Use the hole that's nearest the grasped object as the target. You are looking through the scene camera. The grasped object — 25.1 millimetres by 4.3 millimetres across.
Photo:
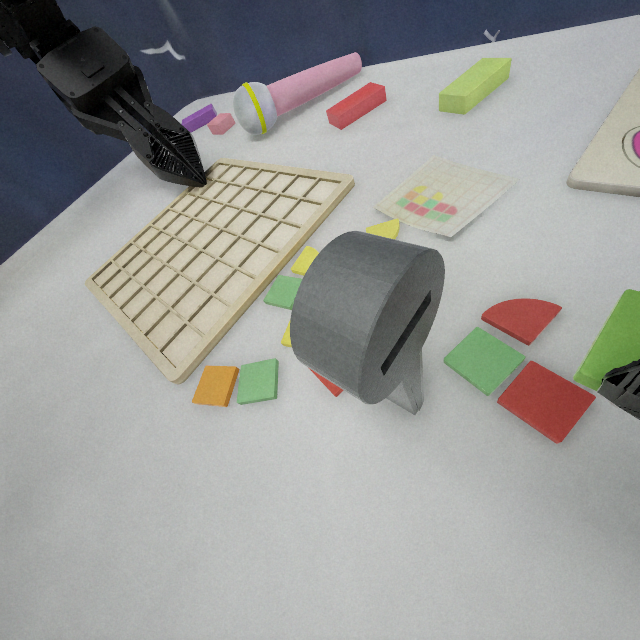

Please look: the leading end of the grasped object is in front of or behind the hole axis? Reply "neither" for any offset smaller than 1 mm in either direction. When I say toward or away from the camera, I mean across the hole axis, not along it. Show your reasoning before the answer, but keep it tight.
Leading end at (599, 332), hole at (407, 332)
Gap along the axis ≈ 36.1 mm
Pushed straight in, it lands at (437, 282)
Its miss has a component of 8.3 px away from the viewer
Scale that way ≈ 1.06 px/mm
Offset = 8.3 / 1.06 = 7.8 mm
Answer: behind
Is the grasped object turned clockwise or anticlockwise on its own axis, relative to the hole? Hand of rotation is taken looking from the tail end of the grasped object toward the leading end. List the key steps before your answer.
Across its leading end, its midline runs from (574, 376) to (622, 293)
Matched to the hole, that would run from (573, 377) to (623, 291)
So it's rolled about 3° clockwise
Answer: clockwise
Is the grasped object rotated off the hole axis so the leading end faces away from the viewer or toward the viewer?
away
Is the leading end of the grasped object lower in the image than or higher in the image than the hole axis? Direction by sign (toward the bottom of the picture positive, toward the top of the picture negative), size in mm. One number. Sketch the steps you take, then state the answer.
Leading end at (599, 332), hole at (407, 332)
Gap along the axis ≈ 36.1 mm
Pushed straight in, it lands at (437, 282)
Its miss has a component of 56.3 px toward the top of the picture
Scale that way ≈ 3.63 px/mm
Offset = 56.3 / 3.63 = 15.5 mm
Answer: -15.5
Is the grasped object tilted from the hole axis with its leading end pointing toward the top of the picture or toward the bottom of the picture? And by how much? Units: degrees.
4 deg up
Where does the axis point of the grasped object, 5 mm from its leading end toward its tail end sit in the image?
(630, 343)
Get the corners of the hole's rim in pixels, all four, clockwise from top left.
(430, 289), (431, 301), (383, 376), (380, 367)
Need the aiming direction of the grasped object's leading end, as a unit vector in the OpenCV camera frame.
[-0.68, -0.43, 0.59]
